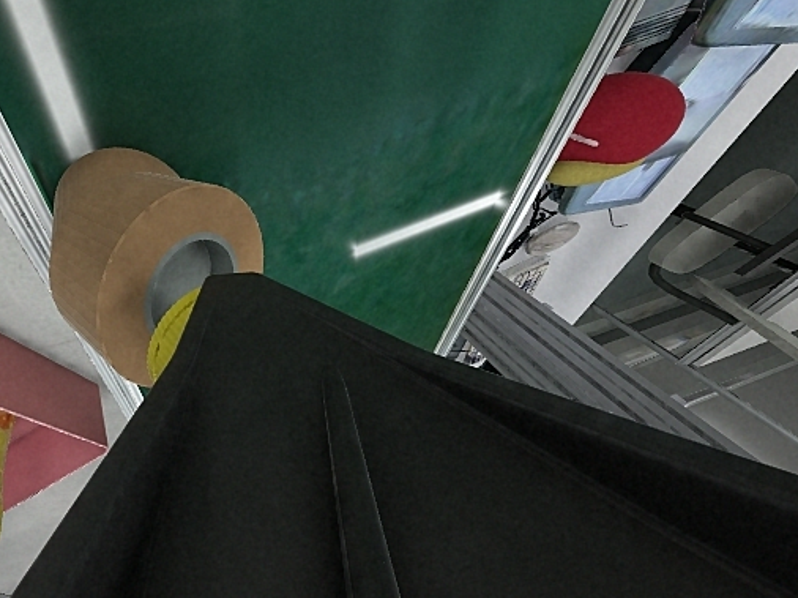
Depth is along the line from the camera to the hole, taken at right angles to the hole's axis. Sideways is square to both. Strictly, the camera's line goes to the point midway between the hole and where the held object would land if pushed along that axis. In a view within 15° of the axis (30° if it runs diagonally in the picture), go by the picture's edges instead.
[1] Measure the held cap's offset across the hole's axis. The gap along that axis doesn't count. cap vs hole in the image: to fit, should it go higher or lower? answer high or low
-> high

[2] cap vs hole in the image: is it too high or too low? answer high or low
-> low

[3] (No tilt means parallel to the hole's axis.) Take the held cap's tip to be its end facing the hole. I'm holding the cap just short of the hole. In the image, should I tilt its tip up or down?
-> Down

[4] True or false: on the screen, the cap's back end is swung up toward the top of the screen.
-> False

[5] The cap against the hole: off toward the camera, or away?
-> toward the camera

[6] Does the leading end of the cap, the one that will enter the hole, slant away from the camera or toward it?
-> away
